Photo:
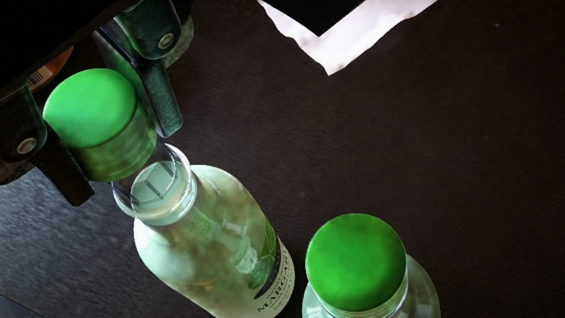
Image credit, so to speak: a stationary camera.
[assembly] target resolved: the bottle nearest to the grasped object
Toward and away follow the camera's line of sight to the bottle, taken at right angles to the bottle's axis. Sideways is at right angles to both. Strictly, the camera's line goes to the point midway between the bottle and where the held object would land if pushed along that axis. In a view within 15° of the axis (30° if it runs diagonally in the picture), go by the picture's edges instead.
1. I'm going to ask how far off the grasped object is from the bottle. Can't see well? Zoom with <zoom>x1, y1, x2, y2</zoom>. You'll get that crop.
<zoom>40, 70, 200, 230</zoom>
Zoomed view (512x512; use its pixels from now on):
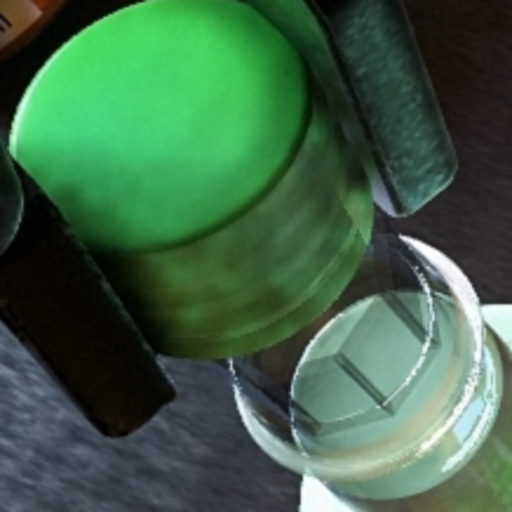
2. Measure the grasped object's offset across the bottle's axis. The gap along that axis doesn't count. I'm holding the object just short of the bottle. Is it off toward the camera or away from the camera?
It's off away from the camera.
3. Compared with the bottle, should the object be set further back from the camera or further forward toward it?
Further forward
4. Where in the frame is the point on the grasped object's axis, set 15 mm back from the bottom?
(170, 136)
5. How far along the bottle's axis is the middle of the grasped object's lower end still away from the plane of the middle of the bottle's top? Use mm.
9 mm
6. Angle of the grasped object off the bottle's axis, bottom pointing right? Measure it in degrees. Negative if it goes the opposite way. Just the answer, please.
-7
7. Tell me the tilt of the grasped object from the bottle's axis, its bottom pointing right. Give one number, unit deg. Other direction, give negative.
-7
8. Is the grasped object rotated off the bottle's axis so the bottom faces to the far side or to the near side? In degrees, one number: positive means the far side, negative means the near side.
-3
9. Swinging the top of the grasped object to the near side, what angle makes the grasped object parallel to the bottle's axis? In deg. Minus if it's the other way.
3
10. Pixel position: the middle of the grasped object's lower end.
(231, 232)
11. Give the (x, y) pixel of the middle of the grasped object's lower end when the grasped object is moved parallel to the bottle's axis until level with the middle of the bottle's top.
(270, 272)
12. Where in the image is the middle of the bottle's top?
(288, 282)
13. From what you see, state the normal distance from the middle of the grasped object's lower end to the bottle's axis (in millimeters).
2 mm
